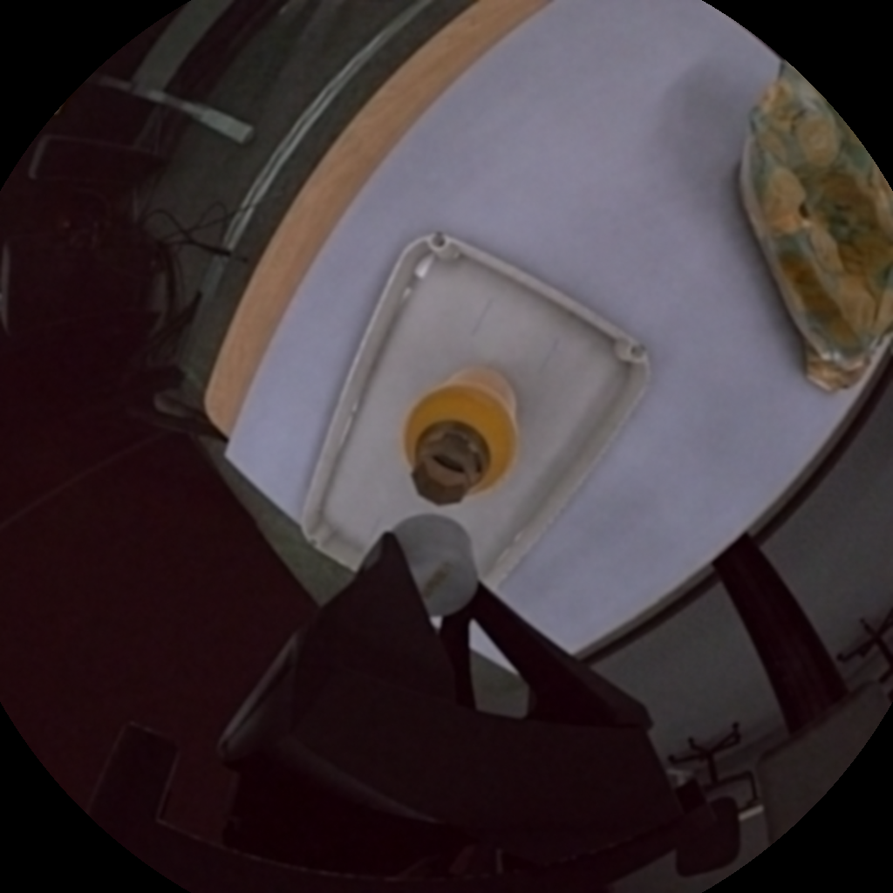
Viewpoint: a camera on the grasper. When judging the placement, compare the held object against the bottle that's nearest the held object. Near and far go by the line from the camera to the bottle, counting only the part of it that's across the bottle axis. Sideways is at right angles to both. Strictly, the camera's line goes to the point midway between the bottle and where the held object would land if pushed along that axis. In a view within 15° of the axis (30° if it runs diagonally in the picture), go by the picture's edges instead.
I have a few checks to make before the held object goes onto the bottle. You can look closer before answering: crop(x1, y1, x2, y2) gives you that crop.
crop(300, 380, 510, 590)
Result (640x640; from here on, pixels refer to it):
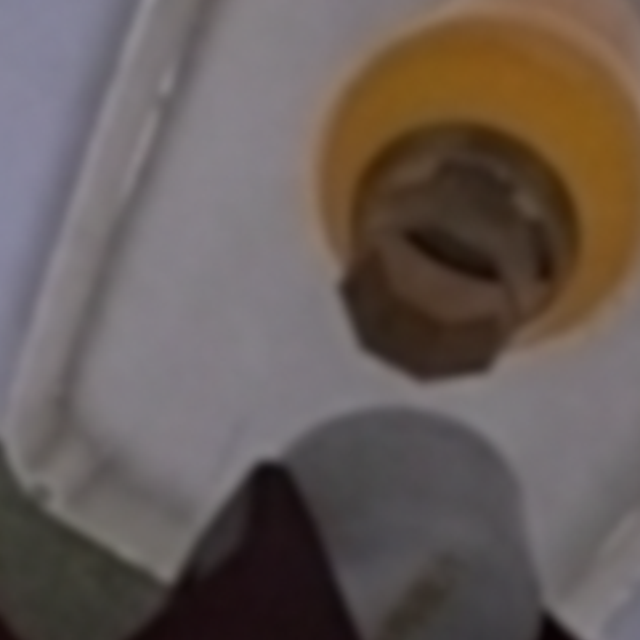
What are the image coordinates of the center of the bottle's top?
(428, 303)
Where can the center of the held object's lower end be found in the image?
(390, 519)
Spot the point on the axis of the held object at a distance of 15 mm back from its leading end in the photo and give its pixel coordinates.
(395, 604)
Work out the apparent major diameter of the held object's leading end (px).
270 px
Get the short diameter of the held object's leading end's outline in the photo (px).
215 px
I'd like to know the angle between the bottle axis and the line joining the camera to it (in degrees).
30 deg
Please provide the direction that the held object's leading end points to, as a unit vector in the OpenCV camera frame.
[-0.08, -0.34, 0.94]
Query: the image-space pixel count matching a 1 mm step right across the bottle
7.5
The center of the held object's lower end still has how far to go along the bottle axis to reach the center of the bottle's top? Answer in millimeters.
30 mm
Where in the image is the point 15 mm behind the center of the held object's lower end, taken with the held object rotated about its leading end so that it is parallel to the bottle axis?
(354, 605)
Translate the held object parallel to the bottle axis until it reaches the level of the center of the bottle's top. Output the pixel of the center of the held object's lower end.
(445, 386)
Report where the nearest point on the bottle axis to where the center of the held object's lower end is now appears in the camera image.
(367, 426)
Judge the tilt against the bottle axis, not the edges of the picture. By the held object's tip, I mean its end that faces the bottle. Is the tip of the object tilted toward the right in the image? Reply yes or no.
no
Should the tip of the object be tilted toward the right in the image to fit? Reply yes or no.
yes
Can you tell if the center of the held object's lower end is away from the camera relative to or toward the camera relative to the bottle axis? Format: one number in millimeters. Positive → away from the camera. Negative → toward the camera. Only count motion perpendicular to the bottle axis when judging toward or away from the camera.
+11
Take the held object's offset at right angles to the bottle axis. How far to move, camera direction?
11 mm toward the camera.
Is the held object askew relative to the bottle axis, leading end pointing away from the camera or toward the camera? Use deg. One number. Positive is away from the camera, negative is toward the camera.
+8
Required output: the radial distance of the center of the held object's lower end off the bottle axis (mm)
13 mm
